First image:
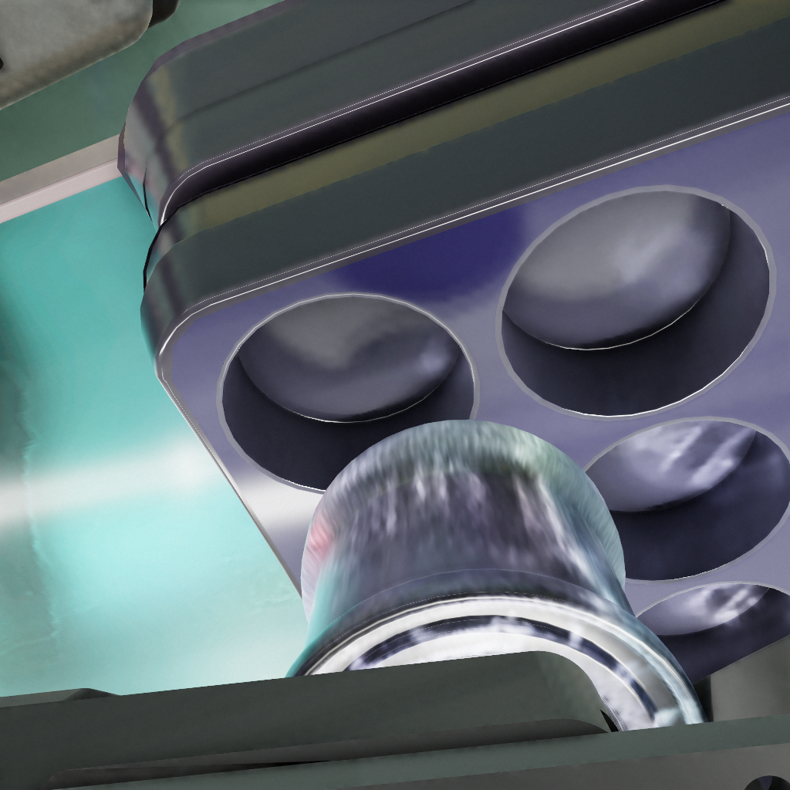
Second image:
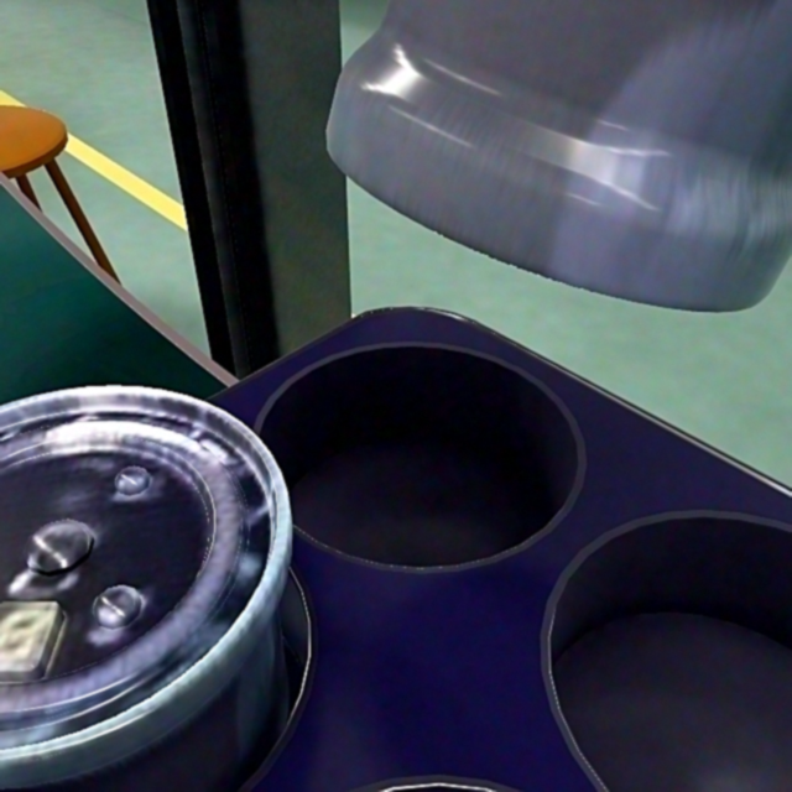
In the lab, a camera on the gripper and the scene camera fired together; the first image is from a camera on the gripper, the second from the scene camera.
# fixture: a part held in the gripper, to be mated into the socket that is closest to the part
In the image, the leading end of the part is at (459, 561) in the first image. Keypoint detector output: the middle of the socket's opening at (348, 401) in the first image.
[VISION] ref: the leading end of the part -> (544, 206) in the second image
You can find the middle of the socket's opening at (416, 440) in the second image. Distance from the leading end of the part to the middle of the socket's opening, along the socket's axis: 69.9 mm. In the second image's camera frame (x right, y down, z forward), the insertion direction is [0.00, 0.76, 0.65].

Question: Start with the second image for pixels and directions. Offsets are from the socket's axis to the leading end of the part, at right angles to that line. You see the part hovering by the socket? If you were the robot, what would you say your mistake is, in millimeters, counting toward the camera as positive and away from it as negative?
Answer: +19 mm

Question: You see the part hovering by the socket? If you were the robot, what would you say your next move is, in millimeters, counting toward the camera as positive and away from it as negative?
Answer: -19 mm

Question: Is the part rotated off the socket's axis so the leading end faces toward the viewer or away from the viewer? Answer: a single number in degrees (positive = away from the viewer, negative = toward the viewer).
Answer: -12

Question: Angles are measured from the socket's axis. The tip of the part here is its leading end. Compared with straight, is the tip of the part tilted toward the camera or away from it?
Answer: The tip is tilted 12° toward the camera.
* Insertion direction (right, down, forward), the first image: [-0.03, -0.61, 0.79]
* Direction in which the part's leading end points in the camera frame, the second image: [-0.28, 0.83, 0.49]
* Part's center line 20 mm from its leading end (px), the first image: (465, 609)
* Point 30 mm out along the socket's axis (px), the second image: (419, 335)
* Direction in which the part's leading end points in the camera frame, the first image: [0.01, -0.33, 0.94]
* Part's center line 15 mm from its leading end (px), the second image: (581, 109)
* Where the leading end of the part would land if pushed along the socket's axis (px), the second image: (504, 507)
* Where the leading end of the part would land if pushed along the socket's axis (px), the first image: (439, 377)

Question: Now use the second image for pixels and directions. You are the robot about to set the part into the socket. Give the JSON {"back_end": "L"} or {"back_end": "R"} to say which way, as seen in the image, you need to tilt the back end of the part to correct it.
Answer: {"back_end": "L"}
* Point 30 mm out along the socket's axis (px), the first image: (347, 471)

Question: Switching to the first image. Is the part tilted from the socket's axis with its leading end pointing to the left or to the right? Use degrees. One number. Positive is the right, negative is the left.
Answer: +1

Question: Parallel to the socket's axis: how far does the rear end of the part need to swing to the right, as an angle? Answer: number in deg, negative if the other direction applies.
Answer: +1
